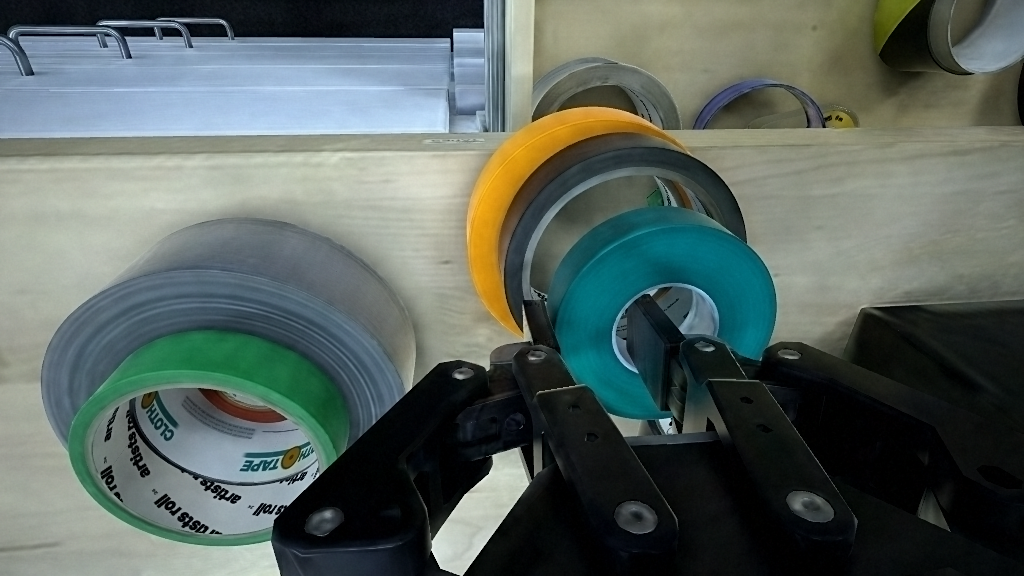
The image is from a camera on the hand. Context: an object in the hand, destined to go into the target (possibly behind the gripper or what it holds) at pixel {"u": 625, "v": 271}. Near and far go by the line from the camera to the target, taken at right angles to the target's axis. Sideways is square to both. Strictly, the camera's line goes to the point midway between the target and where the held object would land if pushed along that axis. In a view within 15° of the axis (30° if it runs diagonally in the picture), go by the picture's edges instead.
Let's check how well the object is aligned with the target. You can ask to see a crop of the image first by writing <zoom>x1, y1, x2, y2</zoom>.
<zoom>480, 140, 820, 480</zoom>
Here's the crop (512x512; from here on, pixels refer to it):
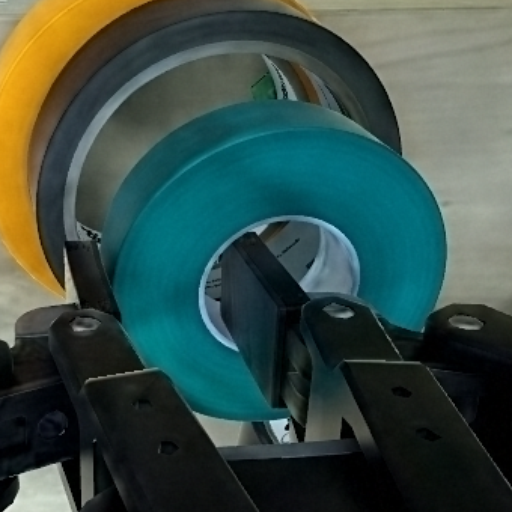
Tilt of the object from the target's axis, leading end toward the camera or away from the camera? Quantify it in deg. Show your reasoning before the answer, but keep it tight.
If it were straight, the object would be seen about 37° from end-on
It's seen about 33° from end-on
Its tail end leans 37 - 33 = 4° toward the camera, so its leading end points away from the camera
Answer: away, 4°
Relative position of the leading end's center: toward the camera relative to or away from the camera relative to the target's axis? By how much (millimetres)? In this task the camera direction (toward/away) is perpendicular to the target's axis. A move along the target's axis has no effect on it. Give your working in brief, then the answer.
Leading end at (251, 246), target at (219, 198)
Gap along the axis ≈ 17.3 mm
Pushed straight in, it lands at (229, 212)
Its miss has a component of 17.2 px away from the camera
Scale that way ≈ 3.28 px/mm
Offset = 17.2 / 3.28 = 5.2 mm
Answer: away, 5.2 mm
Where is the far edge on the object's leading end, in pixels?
(317, 348)
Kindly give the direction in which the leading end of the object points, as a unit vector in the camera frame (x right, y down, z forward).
[-0.06, -0.43, 0.90]
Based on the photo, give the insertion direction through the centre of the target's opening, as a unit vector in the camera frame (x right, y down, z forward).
[-0.10, -0.49, 0.87]
